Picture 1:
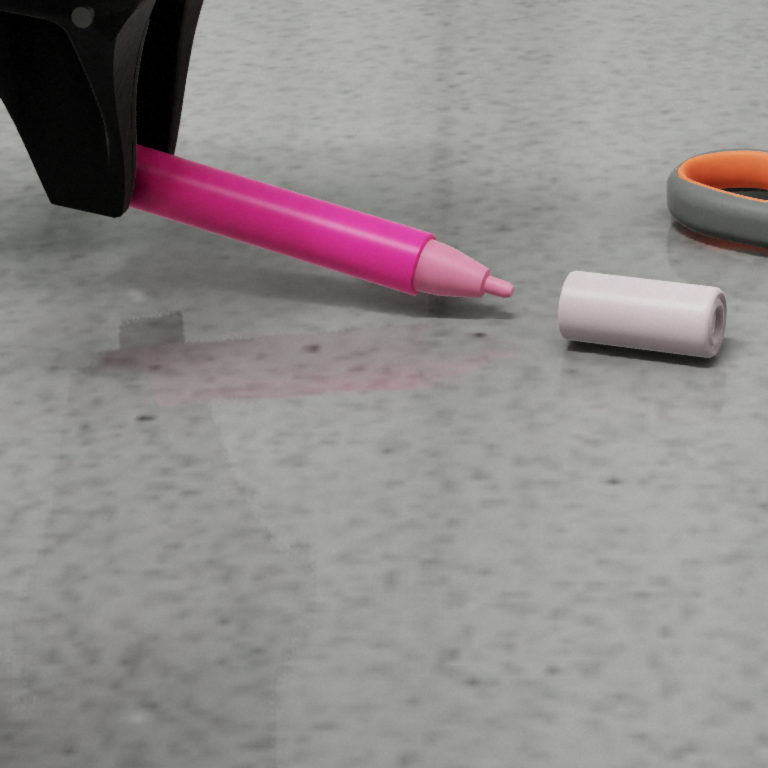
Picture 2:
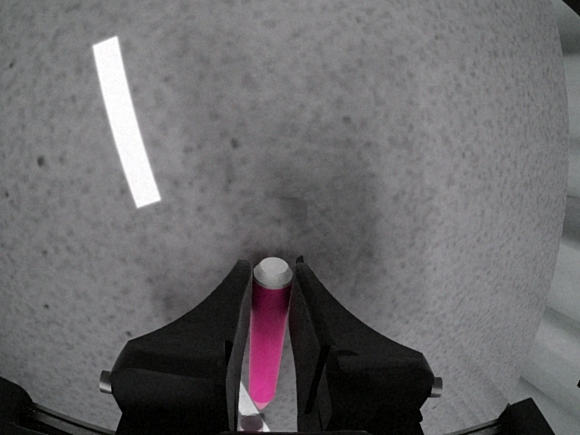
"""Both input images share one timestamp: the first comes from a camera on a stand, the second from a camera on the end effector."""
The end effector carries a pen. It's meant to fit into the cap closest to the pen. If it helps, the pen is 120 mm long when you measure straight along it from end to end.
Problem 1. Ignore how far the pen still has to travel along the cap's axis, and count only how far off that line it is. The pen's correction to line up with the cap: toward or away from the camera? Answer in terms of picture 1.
Toward

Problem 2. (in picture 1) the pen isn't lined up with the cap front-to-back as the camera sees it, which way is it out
back, away from the camera

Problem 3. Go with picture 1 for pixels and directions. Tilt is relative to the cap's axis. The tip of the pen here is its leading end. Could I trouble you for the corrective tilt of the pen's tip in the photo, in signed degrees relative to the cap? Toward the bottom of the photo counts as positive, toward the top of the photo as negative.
-10°

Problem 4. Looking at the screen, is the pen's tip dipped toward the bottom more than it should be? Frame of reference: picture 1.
Yes

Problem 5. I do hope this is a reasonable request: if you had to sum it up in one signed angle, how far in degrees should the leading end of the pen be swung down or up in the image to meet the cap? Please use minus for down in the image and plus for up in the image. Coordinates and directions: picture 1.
+10°

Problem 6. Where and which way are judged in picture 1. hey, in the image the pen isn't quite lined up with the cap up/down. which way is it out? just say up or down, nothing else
up

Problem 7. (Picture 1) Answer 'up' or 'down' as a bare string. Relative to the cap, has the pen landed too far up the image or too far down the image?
up

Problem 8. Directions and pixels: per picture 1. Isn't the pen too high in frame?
Yes

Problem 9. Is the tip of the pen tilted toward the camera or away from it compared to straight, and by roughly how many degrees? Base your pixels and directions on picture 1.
Away from the camera, 6°
